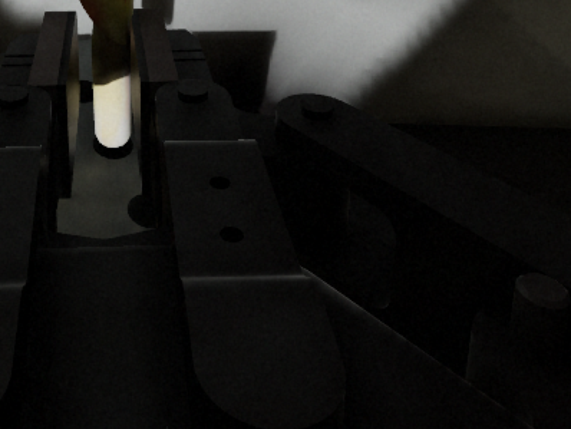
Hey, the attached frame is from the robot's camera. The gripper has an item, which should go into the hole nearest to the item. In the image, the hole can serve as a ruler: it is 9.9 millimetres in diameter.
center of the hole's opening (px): [112, 144]
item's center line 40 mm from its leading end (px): [109, 14]
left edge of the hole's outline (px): [92, 142]
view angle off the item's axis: 38°
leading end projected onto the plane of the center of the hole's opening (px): [112, 142]
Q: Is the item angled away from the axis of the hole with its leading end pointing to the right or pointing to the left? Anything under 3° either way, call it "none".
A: right
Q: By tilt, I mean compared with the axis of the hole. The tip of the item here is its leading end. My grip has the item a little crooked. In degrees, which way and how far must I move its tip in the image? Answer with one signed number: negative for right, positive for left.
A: 5°
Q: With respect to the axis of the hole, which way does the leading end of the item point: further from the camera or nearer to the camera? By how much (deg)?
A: further, 12°
